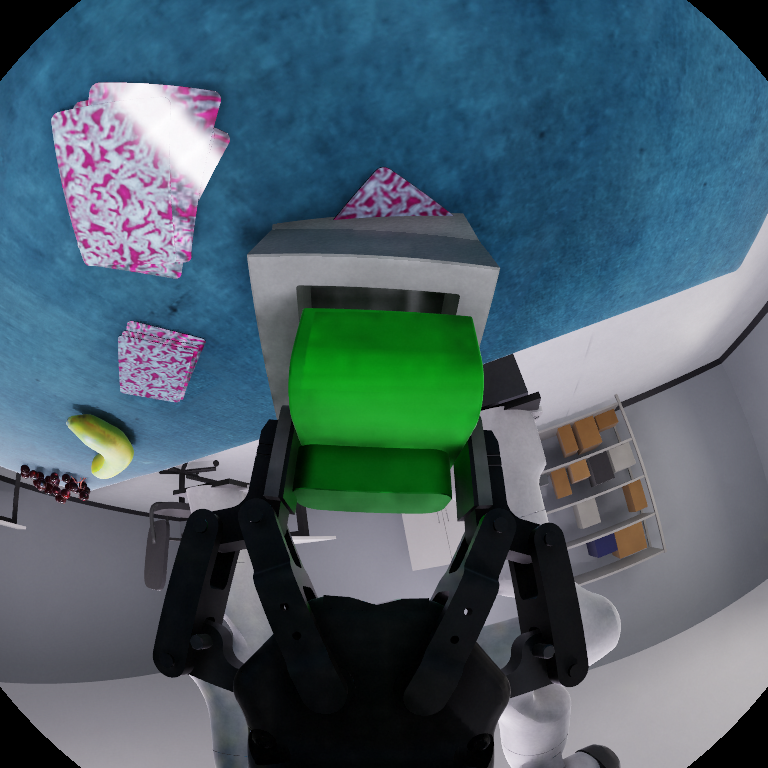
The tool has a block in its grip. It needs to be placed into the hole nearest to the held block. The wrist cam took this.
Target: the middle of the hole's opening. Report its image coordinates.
(374, 356)
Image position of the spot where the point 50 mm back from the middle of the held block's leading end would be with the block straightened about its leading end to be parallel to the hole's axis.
(383, 466)
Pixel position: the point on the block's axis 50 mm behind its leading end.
(381, 480)
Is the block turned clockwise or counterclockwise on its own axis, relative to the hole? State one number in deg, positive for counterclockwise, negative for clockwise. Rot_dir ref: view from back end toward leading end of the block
1
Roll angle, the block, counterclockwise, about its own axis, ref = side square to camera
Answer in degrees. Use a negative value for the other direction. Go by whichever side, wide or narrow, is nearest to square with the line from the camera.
-2
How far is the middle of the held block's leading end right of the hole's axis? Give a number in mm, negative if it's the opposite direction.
4.2
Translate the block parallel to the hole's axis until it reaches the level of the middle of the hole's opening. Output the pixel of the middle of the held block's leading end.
(384, 355)
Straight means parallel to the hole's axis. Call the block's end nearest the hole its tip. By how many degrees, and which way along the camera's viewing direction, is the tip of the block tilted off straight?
12° toward the camera
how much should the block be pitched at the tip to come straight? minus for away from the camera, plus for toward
-12°
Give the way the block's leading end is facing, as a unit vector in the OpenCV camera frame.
[0.02, -0.81, 0.59]
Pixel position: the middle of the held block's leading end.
(384, 366)
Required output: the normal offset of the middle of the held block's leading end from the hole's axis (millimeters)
4.3 mm
